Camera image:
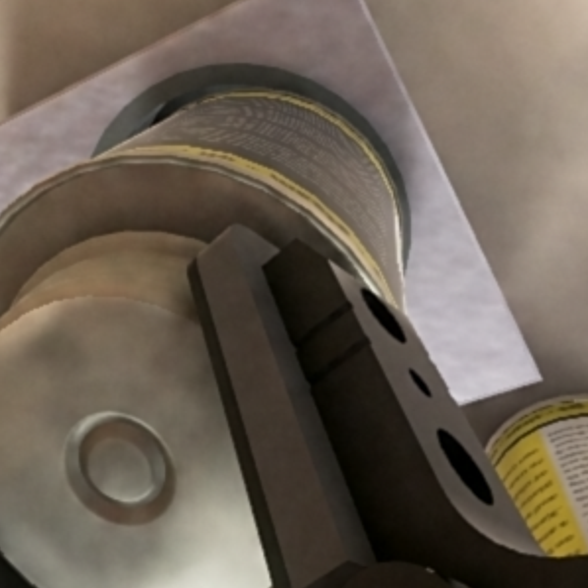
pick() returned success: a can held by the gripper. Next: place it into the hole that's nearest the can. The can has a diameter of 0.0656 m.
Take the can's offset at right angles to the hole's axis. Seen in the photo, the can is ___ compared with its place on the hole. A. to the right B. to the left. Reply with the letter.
A
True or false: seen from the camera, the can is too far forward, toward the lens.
True
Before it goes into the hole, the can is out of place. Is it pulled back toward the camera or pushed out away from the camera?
Pulled back
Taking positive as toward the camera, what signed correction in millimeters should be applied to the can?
-5.0 mm
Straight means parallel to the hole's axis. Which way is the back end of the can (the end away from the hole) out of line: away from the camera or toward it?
Toward it
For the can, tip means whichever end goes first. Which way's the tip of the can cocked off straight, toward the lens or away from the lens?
Away
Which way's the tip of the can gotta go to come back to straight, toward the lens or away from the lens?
Toward
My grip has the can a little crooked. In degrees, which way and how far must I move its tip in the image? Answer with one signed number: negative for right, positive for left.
4°
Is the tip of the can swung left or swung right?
It's swung right.
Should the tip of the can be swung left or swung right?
It should be swung left.
